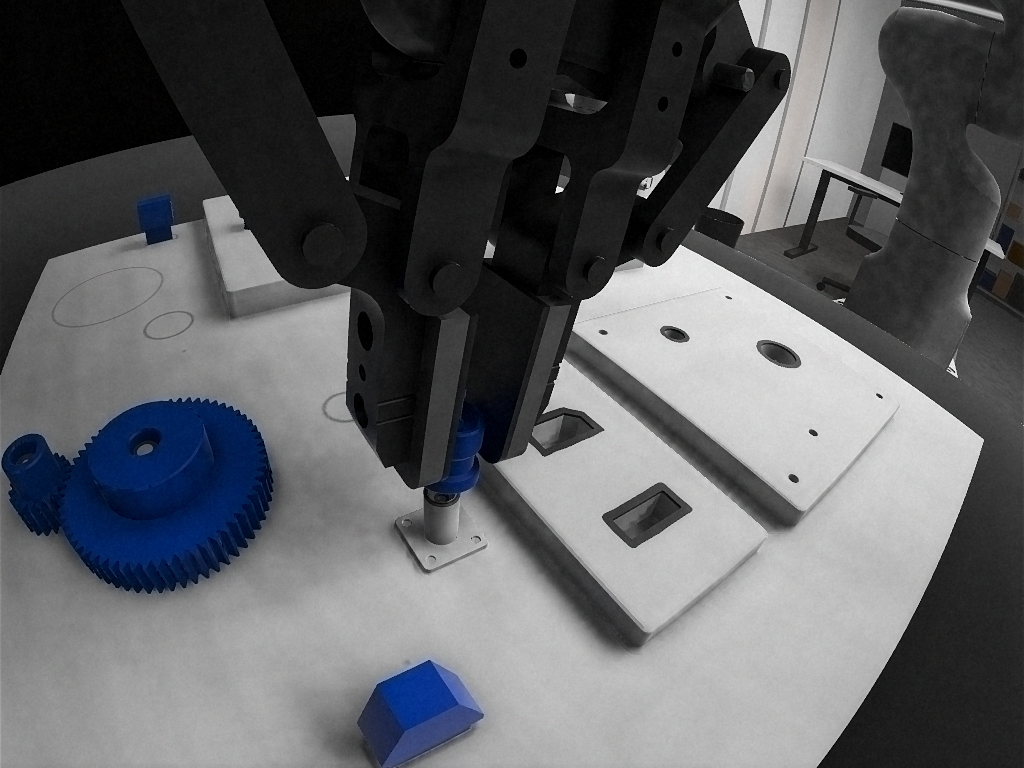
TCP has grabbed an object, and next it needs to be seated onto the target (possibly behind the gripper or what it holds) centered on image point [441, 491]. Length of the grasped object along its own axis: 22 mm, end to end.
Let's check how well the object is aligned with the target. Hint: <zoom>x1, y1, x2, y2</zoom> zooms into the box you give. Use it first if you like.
<zoom>390, 420, 510, 540</zoom>
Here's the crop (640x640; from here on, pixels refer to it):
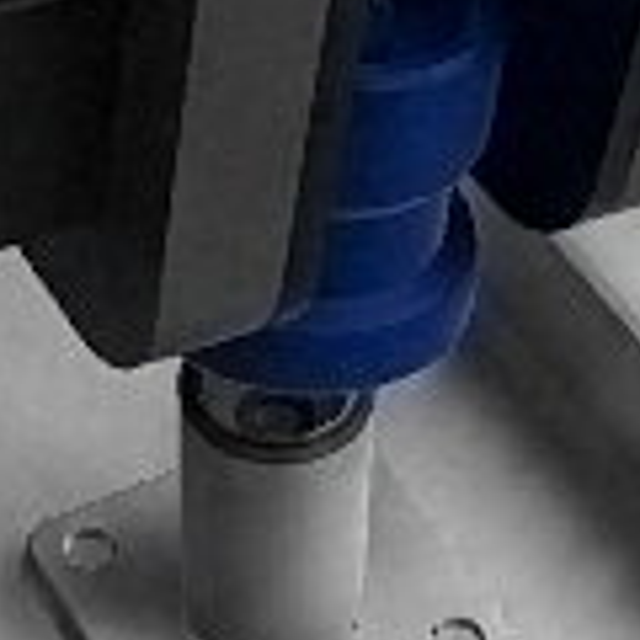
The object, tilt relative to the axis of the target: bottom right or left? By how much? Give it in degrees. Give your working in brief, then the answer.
Bottom at x=294, y=280
10 mm back along its center line: x=321, y=83
If it were straight, that would be at x=301, y=99
The difference has a component of 19.2 px right
At about 26.15 px/mm, that's 19.2 / 26.15 = 0.7 mm
Its top leans asin(0.7 / 10) = 4° that way, so its bottom points left
Answer: Left, 4 degrees
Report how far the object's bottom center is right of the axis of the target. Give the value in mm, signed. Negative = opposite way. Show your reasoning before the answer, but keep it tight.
Bottom at x=294, y=280, target at x=276, y=379
Gap along the axis ≈ 6.1 mm
Pushed straight on, it lands at x=290, y=380
Its miss has a component of 13.9 px right
Scale that way ≈ 23.82 px/mm
Offset = 13.9 / 23.82 = 0.6 mm
Answer: 0.6
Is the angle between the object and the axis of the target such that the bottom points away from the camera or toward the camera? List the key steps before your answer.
Bottom at x=294, y=280
10 mm back along its center line: x=321, y=83
If it were straight, that would be at x=301, y=99
The difference has a component of 19.2 px away from the camera
At about 17.67 px/mm, that's 19.2 / 17.67 = 1.1 mm
Its top leans asin(1.1 / 10) = 6° that way, so its bottom points toward the camera
Answer: Toward
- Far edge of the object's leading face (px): x=296, y=170
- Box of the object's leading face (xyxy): [114, 169, 472, 402]
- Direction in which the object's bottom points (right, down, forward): [-0.18, 0.86, 0.49]
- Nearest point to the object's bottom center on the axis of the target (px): x=279, y=280
